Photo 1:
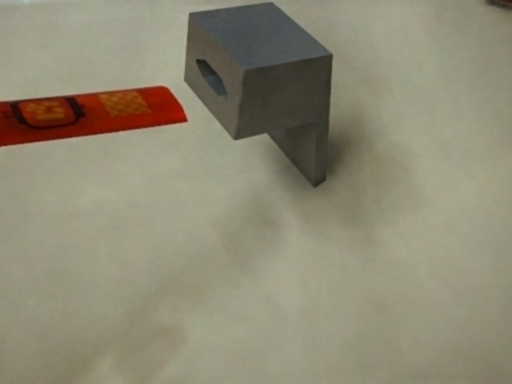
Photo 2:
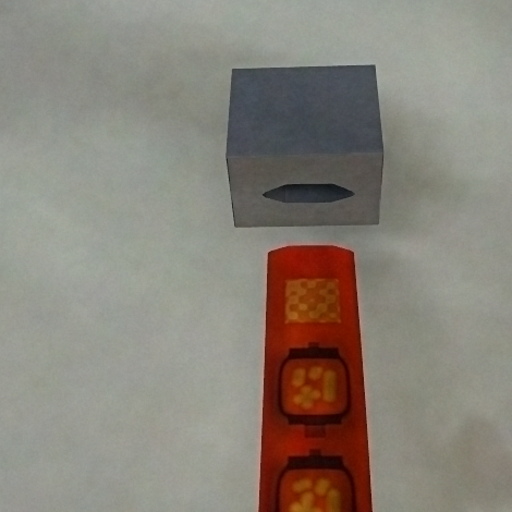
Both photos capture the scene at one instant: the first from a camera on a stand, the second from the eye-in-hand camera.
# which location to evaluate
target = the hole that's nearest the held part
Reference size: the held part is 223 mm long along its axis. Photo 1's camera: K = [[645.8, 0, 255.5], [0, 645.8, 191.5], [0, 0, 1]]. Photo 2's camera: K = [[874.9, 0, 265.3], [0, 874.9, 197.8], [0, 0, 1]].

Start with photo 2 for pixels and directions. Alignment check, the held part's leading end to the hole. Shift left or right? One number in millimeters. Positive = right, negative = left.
0
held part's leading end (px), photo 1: (174, 102)
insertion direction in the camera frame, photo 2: [0.02, -0.74, 0.67]
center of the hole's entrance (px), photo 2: (308, 193)
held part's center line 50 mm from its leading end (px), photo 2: (313, 418)
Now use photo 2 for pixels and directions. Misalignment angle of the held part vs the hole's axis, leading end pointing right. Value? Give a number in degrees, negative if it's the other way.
0
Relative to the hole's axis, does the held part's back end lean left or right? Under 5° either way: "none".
none
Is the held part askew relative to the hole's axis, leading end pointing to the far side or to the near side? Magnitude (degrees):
far side, 5°
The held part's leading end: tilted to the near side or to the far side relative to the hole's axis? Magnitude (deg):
far side, 5°
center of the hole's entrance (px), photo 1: (211, 77)
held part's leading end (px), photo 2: (310, 250)
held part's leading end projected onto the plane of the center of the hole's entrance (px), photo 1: (210, 95)
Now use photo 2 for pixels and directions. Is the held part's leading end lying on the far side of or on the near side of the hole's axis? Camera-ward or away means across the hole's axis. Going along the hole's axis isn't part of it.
far side
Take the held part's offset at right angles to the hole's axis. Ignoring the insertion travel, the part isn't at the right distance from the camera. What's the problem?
It's too far from the camera.
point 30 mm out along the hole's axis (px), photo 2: (310, 286)
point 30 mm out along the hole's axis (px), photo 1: (129, 93)
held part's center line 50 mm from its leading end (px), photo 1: (24, 119)
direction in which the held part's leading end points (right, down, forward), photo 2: [0.02, -0.68, 0.73]
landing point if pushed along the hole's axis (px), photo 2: (309, 211)
